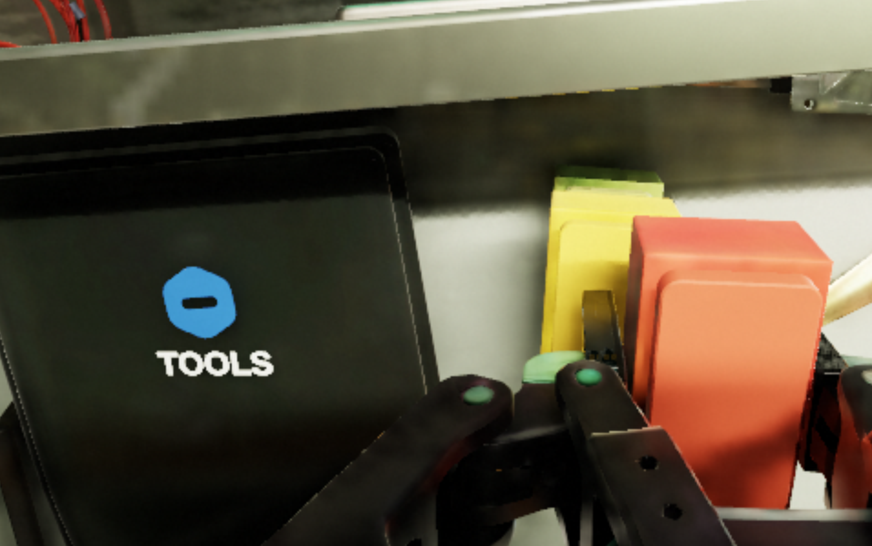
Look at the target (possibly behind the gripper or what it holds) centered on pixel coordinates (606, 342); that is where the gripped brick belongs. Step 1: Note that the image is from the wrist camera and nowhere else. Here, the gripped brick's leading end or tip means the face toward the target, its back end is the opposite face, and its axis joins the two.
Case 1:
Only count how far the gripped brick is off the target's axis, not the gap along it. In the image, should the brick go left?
Yes
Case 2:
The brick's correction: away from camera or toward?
Away from the camera.
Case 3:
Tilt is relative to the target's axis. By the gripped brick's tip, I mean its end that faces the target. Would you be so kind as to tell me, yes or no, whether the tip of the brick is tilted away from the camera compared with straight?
No
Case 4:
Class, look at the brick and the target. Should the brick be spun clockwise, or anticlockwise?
clockwise
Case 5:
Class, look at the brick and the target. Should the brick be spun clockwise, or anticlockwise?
clockwise
